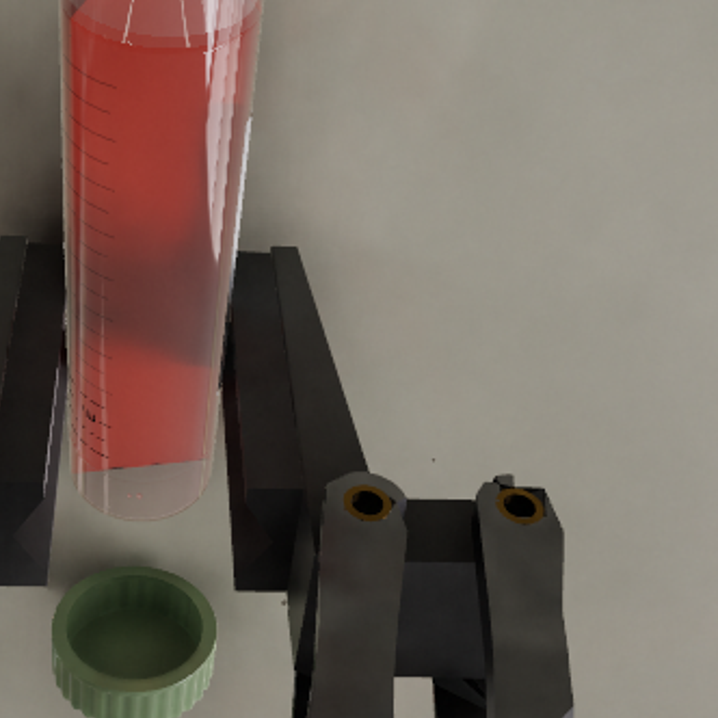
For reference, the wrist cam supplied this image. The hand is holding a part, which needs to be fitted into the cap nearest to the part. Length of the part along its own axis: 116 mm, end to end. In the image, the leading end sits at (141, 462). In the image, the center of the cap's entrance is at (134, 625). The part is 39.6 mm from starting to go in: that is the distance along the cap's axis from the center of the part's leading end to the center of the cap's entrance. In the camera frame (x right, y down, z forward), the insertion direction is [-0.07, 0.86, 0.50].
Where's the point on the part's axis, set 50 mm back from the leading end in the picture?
(150, 270)
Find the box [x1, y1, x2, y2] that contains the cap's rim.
[66, 575, 201, 679]
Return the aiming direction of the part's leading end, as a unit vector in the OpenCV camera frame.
[-0.07, 0.73, 0.67]
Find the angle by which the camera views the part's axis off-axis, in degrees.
38.1°
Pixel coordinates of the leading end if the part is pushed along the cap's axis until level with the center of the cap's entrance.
(134, 610)
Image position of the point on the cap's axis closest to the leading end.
(141, 476)
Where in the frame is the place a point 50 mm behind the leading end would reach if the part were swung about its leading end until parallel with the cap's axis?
(152, 233)
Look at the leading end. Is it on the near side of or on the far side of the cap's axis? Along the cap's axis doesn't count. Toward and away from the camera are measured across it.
far side
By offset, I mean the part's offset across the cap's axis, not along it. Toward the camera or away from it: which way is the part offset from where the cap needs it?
Away
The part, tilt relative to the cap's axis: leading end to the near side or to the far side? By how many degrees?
far side, 12.5°
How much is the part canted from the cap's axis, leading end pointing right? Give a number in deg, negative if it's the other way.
0.0
